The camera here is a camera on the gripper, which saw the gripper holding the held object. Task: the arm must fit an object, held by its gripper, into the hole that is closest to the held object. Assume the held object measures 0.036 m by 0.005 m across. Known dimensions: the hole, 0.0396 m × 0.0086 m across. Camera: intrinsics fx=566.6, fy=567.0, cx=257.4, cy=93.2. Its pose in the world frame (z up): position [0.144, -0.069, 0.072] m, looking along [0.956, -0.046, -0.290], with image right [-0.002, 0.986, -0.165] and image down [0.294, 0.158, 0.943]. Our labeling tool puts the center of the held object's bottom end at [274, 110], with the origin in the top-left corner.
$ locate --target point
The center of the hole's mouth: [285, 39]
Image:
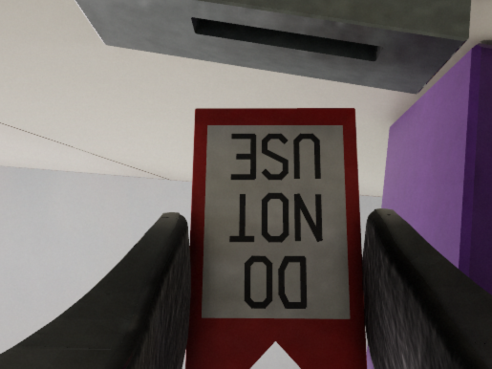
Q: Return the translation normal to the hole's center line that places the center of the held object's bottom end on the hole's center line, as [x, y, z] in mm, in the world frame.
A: [-14.5, 0.0, 0.0]
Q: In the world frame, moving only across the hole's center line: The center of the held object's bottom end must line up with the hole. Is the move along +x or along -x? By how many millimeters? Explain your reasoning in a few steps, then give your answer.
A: Move right ≈ -0.2 mm, along [0.01, 1.00, 0.00]
Move farther from the camera ≈ -14.5 mm, along [1.00, -0.01, 0.00]
x: -0.2 × 0.01 + -14.5 × 1.0 = -14.5 mm
=> -x, 14.5 mm
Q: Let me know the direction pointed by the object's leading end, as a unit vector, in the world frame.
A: [-0.01, -0.16, -0.99]
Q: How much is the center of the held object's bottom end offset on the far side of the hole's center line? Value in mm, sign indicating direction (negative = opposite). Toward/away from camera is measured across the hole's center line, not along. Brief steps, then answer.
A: Leading end at [274, 110], hole at [285, 39]
Gap along the axis ≈ 11.5 mm
Pushed straight in, it lands at [282, 63]
Its miss has a component of 23.9 px farther from the camera
Scale that way ≈ 1.65 px/mm
Offset = 23.9 / 1.65 = 14.5 mm
=> +14.5
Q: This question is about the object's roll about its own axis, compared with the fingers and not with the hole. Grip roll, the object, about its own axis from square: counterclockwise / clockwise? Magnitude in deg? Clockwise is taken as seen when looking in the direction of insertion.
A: Counterclockwise, 1°
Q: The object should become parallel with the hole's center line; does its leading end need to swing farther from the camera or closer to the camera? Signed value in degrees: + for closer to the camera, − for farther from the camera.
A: 0
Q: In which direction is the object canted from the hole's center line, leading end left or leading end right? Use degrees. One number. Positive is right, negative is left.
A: -9
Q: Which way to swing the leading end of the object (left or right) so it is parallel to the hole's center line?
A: Right
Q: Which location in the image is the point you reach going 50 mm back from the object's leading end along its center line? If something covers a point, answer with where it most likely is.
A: [275, 348]
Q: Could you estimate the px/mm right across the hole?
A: 4.8
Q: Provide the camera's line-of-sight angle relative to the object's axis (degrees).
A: 75°
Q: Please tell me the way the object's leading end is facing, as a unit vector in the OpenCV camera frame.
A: [0.01, -0.96, 0.28]
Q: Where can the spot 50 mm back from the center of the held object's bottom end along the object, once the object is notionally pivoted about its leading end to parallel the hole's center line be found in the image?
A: [236, 345]
